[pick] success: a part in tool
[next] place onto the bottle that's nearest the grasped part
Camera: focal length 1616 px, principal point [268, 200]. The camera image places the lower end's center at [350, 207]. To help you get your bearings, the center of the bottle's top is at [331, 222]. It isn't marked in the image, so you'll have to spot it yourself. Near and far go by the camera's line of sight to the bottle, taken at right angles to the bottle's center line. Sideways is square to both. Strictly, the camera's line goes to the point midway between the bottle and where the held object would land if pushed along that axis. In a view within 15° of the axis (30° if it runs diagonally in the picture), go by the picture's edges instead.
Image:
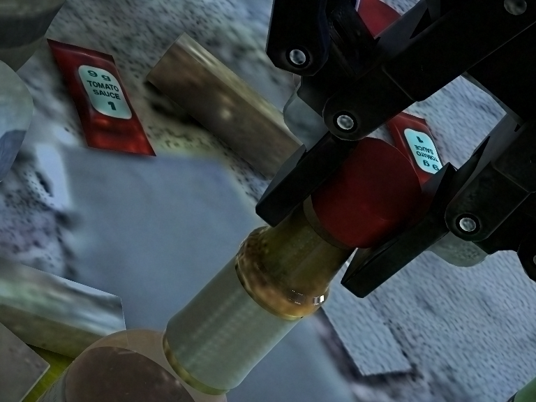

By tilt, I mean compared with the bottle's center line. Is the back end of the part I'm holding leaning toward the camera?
Yes.
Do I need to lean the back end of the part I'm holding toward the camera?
No.
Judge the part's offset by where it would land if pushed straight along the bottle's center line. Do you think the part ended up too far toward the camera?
Yes
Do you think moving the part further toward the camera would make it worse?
Yes
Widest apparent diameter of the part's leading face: 93 px
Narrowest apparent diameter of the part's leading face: 65 px
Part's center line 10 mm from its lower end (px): [372, 187]
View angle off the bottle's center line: 60.3°
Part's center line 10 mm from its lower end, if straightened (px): [375, 181]
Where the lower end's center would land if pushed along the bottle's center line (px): [330, 226]
